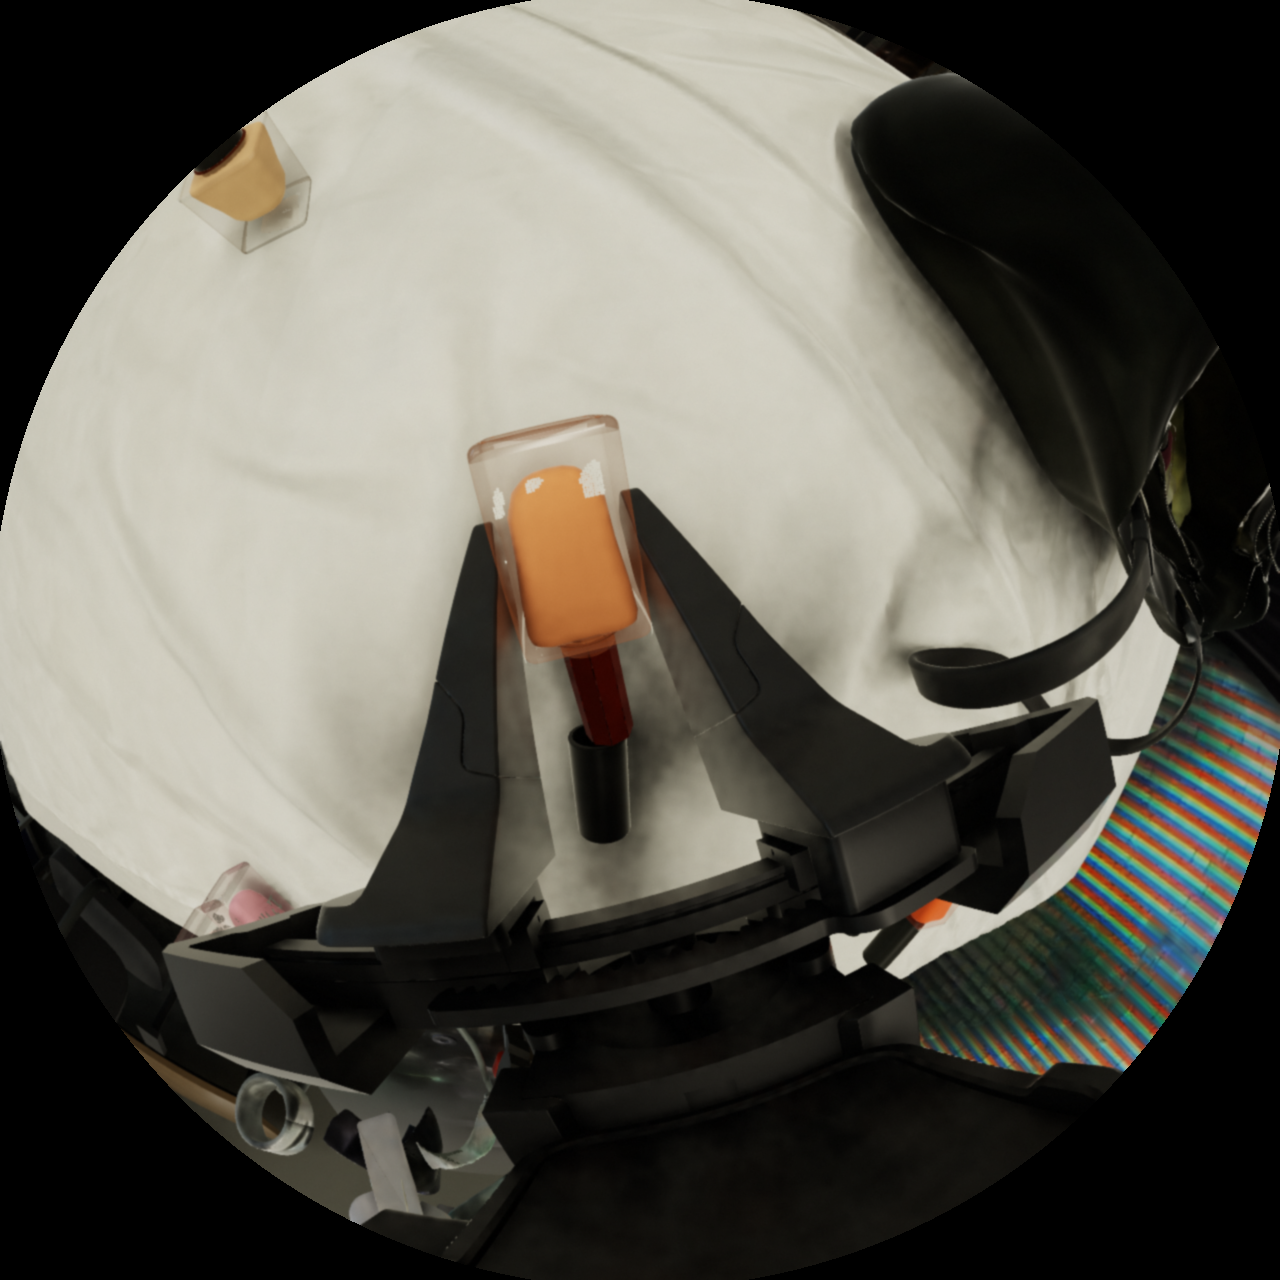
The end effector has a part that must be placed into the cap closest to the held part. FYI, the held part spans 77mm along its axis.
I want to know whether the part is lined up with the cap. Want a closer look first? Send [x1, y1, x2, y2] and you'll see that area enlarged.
[480, 580, 760, 860]
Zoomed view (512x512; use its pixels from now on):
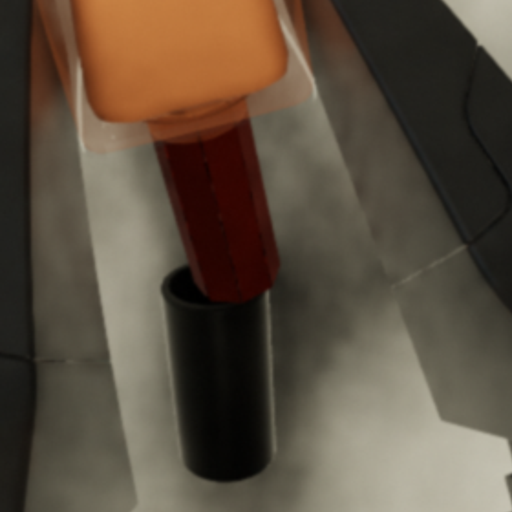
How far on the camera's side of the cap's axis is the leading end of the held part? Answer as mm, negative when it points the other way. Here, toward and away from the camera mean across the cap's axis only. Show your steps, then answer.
Leading end at [237, 273], cap at [213, 282]
Gap along the axis ≈ 5.0 mm
Pushed straight in, it lands at [239, 302]
Its miss has a component of 21.7 px closer to the camera
Scale that way ≈ 3.15 px/mm
Offset = 21.7 / 3.15 = 6.9 mm
Answer: 6.9
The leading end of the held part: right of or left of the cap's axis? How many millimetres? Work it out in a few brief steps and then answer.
Leading end at [237, 273], cap at [213, 282]
Gap along the axis ≈ 5.0 mm
Pushed straight in, it lands at [239, 302]
Its miss has a component of 23.8 px right
Scale that way ≈ 6.59 px/mm
Offset = 23.8 / 6.59 = 3.6 mm
Answer: 3.6 mm right
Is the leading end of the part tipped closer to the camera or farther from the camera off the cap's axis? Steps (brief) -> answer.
If it were straight, the part would be seen about 63° from end-on
It's seen about 49° from end-on
Its rear end leans 63 - 49 = 14° closer to the camera, so its leading end points farther from the camera
Answer: Farther
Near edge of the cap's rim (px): [214, 305]
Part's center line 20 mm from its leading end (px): [208, 161]
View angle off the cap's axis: 62°
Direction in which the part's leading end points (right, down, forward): [0.15, 0.84, 0.51]
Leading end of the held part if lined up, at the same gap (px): [211, 253]
